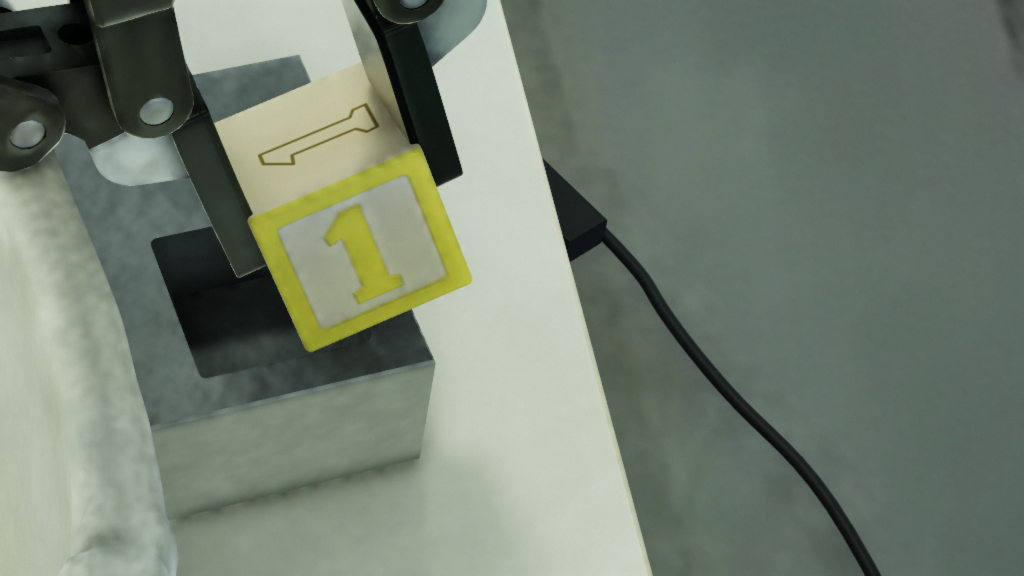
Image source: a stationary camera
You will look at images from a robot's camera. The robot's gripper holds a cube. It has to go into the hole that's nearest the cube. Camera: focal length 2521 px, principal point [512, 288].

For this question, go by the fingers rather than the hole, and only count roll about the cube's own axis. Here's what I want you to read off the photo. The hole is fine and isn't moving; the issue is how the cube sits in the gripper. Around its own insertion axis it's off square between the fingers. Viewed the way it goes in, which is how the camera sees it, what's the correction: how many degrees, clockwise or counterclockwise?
2 degrees counterclockwise

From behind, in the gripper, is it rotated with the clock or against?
with

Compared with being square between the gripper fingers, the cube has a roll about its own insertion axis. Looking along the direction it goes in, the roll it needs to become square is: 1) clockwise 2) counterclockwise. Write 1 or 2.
2

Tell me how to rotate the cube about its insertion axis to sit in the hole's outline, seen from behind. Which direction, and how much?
Counterclockwise, 2 degrees

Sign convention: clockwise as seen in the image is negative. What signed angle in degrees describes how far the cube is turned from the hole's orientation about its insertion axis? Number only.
-2

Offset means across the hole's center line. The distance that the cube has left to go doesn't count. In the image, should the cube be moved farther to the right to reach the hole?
No

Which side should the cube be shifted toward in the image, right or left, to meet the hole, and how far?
Left, 18.1 mm

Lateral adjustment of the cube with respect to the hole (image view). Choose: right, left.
Left

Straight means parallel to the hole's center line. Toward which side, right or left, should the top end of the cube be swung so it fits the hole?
right

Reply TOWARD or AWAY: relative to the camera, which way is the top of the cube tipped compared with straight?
AWAY

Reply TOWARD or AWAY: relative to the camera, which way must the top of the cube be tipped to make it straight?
TOWARD

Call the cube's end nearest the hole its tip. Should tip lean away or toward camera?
away

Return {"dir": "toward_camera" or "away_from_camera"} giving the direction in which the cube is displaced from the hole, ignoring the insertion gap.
{"dir": "toward_camera"}
